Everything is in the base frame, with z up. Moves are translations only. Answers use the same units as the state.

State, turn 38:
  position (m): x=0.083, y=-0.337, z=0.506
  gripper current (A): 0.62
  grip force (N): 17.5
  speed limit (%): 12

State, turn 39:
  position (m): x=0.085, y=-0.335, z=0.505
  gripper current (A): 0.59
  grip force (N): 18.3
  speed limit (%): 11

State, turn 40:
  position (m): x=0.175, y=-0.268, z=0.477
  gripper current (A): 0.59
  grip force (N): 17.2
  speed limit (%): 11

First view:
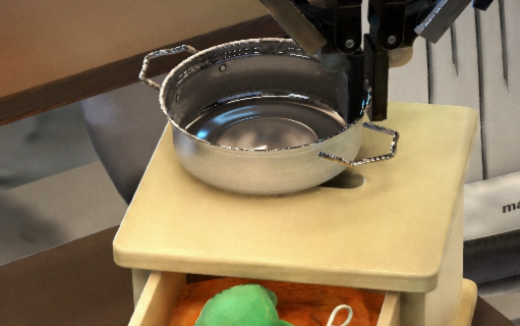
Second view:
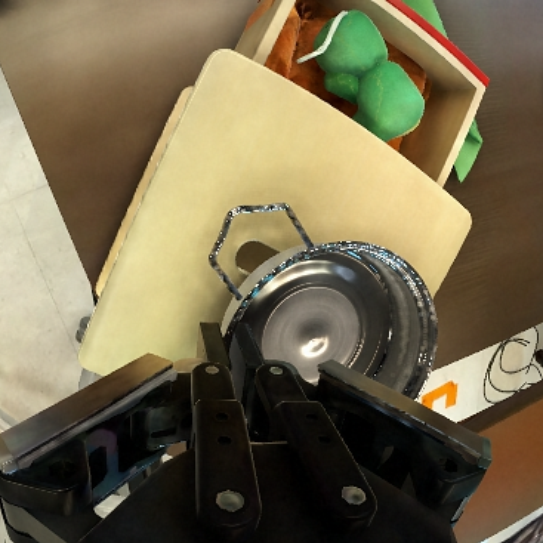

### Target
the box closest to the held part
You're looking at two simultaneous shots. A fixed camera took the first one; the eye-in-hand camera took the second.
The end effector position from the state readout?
x=0.175, y=-0.268, z=0.477
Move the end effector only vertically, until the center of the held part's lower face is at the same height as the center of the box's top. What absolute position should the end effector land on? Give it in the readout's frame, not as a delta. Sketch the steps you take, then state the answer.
Now at x=0.175, y=-0.268, z=0.477
Move by x=0.000, y=0.000, z=-0.003
x: 0.175 + 0.000 = 0.175
y: -0.268 + 0.000 = -0.268
z: 0.477 - 0.003 = 0.474
So: x=0.175, y=-0.268, z=0.474
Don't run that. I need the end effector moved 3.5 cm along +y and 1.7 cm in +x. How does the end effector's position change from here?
x=0.017, y=0.035, z=0.000
